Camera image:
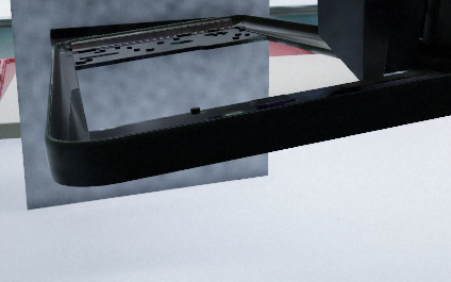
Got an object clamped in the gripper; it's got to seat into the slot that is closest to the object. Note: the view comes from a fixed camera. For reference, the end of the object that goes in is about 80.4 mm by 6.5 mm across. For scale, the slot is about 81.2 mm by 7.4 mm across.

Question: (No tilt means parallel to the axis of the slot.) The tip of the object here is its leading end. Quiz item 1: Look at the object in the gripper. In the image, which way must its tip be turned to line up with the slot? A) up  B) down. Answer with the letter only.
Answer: A

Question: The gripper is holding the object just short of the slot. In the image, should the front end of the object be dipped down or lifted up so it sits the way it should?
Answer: up

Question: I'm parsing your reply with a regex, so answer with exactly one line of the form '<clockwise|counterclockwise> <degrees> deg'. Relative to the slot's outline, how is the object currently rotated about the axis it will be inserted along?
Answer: counterclockwise 4.8 deg

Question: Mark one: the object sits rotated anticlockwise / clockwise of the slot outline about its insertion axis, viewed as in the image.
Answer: anticlockwise

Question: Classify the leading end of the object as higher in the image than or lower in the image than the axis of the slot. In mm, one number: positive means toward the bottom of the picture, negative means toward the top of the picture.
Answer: 0.0
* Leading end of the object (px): (151, 35)
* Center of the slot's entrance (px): (147, 30)
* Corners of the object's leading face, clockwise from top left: (64, 40), (231, 14), (233, 29), (67, 56)
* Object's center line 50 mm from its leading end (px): (173, 46)
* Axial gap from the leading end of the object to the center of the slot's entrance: 9.0 mm
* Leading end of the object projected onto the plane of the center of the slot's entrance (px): (147, 30)
